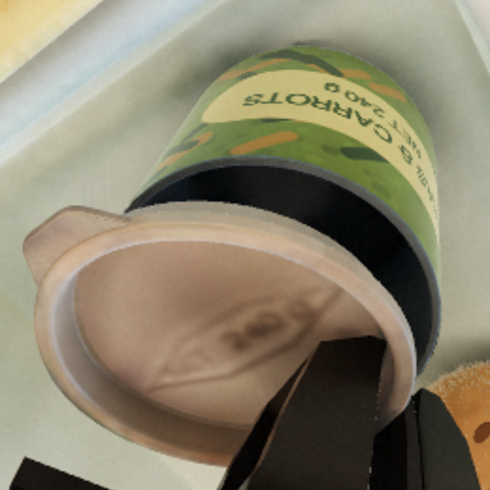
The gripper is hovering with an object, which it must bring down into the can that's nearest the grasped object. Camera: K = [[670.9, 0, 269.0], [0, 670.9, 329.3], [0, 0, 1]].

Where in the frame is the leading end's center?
[230, 331]

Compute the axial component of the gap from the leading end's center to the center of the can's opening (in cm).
0.67 cm

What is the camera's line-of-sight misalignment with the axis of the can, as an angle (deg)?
40°

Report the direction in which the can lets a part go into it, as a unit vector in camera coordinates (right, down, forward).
[0.17, -0.63, 0.76]

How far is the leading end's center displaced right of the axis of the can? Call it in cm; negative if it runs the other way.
-0.54

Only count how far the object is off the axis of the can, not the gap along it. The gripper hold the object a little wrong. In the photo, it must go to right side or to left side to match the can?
Right side

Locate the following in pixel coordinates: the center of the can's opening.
[266, 314]

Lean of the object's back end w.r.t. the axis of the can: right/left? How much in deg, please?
Right, 6°

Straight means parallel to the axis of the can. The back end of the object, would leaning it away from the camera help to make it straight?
No

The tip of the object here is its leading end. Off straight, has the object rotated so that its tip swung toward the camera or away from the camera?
Toward the camera

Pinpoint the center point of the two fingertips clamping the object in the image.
[364, 394]

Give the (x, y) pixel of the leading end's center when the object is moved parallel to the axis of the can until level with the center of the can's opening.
[237, 308]

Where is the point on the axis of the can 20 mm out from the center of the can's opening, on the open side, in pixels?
[245, 390]

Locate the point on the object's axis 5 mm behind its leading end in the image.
[226, 352]
